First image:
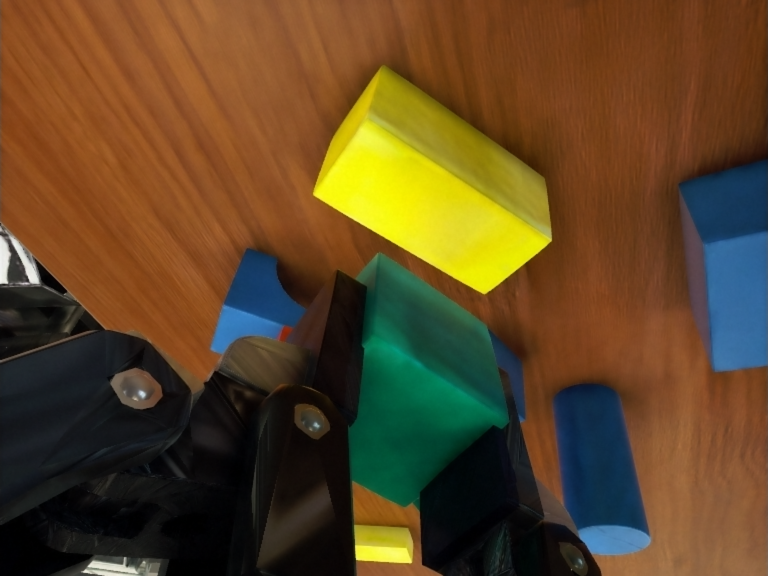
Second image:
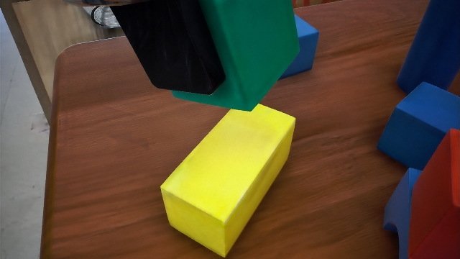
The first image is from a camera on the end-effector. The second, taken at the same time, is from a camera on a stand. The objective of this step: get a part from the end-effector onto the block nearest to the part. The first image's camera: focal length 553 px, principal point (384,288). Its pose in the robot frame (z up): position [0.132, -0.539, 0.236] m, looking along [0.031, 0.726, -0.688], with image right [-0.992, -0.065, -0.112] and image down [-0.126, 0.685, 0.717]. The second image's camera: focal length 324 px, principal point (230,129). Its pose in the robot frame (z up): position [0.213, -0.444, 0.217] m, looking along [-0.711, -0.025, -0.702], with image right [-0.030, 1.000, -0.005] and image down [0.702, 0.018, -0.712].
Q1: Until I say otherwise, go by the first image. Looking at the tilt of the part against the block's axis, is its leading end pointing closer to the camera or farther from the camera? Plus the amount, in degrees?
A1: 17 deg farther
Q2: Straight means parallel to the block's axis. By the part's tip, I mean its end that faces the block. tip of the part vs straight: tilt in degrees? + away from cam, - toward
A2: +17°
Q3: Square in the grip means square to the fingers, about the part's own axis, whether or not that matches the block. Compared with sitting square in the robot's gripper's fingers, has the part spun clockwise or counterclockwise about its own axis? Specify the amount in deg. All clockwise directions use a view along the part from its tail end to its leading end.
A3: 2 deg clockwise
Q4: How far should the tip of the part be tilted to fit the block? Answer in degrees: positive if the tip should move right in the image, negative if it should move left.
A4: +4°
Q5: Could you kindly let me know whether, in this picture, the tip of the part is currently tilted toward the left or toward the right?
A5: The tip is tilted toward the left.
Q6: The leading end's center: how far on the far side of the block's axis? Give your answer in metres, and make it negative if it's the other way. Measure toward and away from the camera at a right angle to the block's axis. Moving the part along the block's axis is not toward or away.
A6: +0.0004
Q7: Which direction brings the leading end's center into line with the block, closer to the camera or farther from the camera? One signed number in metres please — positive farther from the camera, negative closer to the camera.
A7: -0.0004
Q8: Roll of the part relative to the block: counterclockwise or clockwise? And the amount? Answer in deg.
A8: 3 deg clockwise
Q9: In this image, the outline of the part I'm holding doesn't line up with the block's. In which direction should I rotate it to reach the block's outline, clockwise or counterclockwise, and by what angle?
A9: Counterclockwise, 3°.
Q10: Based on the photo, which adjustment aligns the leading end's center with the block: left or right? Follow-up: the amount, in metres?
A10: 0.0066 m right
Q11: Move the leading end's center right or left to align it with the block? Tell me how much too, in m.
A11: 0.0066 m right
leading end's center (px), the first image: (393,333)
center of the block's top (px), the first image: (433,218)
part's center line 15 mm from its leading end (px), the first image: (392,376)
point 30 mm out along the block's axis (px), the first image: (426,301)
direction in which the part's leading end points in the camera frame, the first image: [0.03, -0.50, 0.87]
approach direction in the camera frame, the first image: [0.11, -0.72, 0.69]
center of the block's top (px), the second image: (234,148)
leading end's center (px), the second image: (236,75)
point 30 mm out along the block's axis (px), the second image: (235,88)
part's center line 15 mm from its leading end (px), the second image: (221,29)
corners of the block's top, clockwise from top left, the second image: (241,96), (297,117), (224,223), (158,186)
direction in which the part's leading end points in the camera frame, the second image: [0.29, 0.73, 0.62]
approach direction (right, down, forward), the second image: [0.01, 0.71, 0.70]
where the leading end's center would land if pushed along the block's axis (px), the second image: (235,161)
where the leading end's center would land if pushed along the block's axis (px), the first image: (408,217)
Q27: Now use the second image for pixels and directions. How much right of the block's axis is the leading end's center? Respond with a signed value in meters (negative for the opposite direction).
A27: +0.0005
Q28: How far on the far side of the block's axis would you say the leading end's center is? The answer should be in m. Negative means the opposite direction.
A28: -0.0066
